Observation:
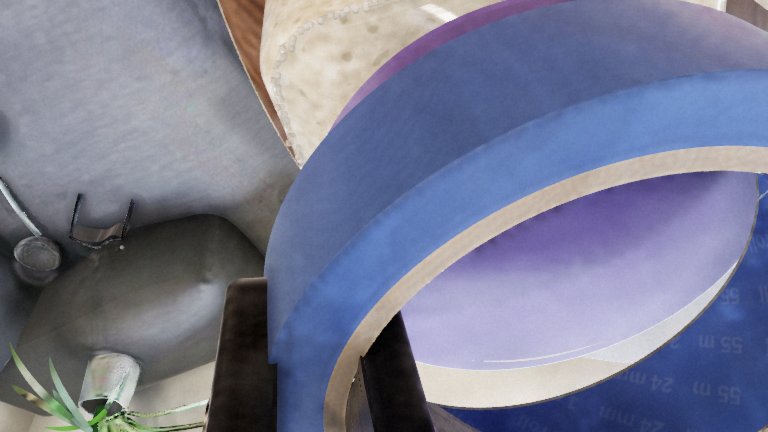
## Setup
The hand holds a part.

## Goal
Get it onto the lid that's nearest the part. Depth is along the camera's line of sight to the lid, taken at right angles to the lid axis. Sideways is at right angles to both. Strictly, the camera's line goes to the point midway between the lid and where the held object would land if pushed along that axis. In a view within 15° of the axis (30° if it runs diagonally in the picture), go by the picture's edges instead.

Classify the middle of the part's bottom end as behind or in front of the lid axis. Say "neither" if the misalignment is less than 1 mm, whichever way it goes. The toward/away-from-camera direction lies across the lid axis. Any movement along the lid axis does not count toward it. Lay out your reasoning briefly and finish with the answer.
Leading end at (545, 279), lid at (543, 253)
Gap along the axis ≈ 12.0 mm
Pushed straight on, it lands at (527, 230)
Its miss has a component of 26.3 px toward the viewer
Scale that way ≈ 3.21 px/mm
Offset = 26.3 / 3.21 = 8.2 mm
Answer: in front
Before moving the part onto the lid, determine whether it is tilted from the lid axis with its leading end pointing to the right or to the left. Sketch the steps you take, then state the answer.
Leading end at (545, 279)
20 mm back along its center line: (595, 371)
If it were straight, that would be at (583, 381)
The difference has a component of 14.8 px to the right
At about 6.8 px/mm, that's 14.8 / 6.8 = 2.2 mm
Its tail end leans asin(2.2 / 20) = 6° that way, so its leading end points to the left
Answer: left
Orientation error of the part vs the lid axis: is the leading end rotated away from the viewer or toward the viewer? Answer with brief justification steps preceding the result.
If it were straight, the part would be seen about 55° from end-on
It's seen about 50° from end-on
Its tail end leans 55 - 50 = 5° toward the viewer, so its leading end points away from the viewer
Answer: away
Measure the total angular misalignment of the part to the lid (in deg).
8°
